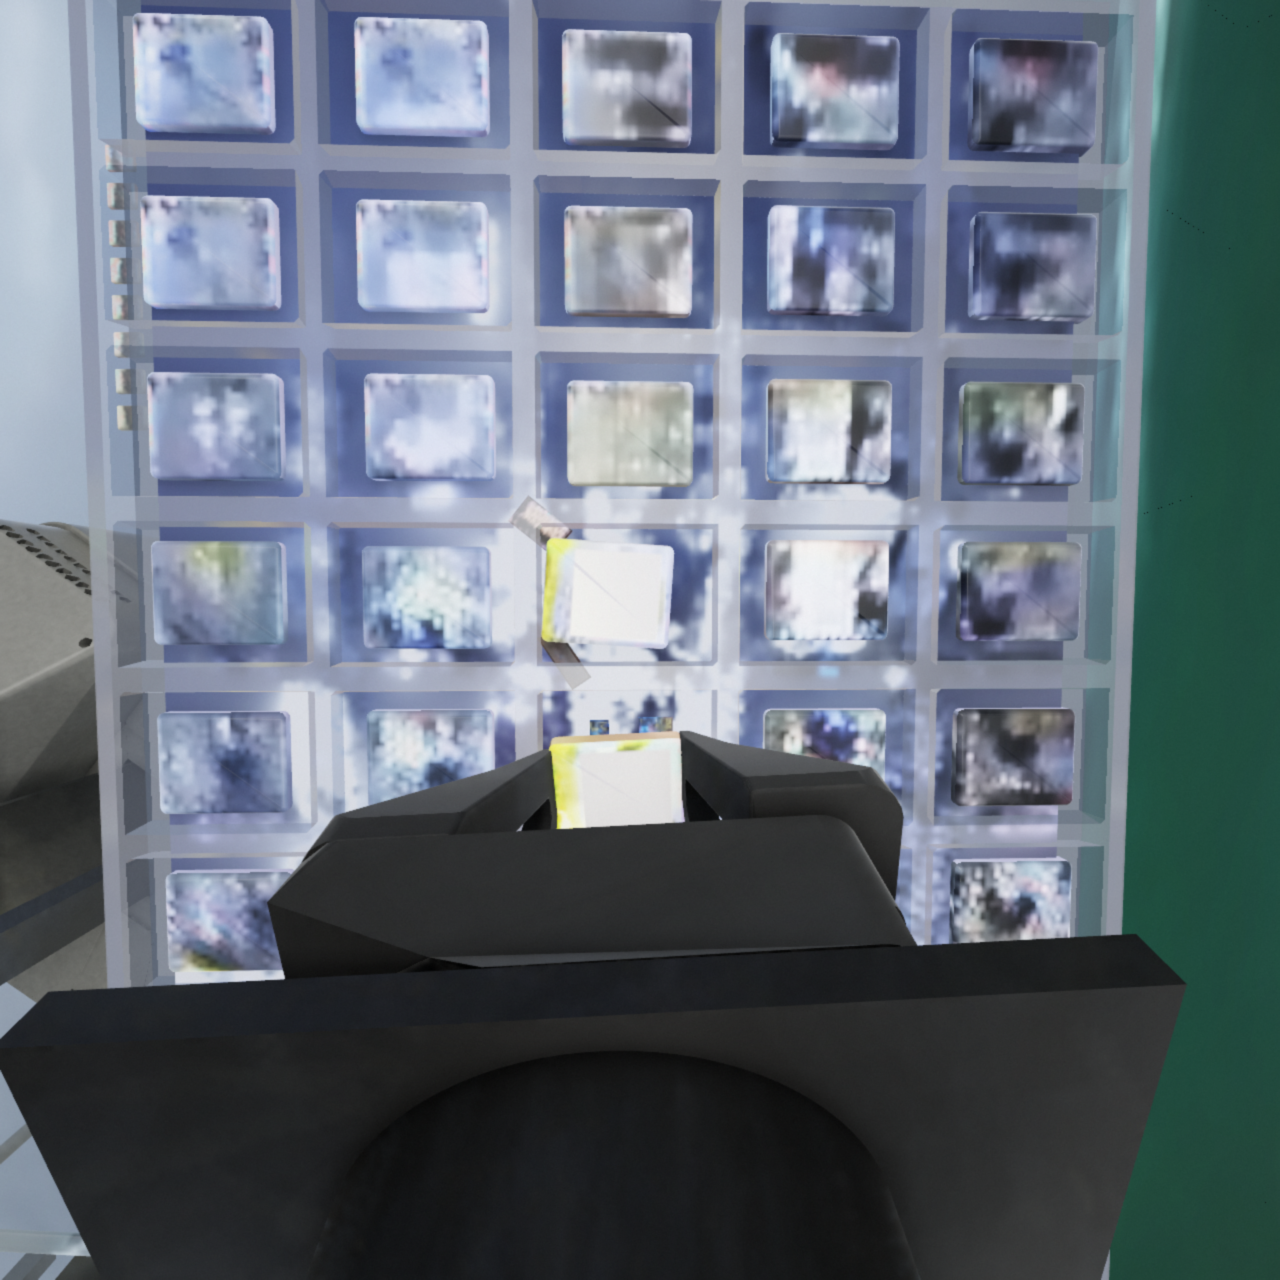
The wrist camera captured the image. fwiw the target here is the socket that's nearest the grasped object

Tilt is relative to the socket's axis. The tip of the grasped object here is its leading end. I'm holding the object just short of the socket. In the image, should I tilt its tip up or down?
Down
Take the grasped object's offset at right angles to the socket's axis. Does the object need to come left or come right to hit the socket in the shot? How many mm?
Right, 2.4 mm
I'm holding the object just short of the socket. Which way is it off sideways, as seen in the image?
Left.
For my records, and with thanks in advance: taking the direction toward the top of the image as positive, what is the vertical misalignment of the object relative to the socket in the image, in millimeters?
-4.0 mm
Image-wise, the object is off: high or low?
Low
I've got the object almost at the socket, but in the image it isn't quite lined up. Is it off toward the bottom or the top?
bottom
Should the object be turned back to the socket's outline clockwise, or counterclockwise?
clockwise
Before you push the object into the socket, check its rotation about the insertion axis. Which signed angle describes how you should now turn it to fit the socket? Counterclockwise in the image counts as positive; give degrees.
-3°
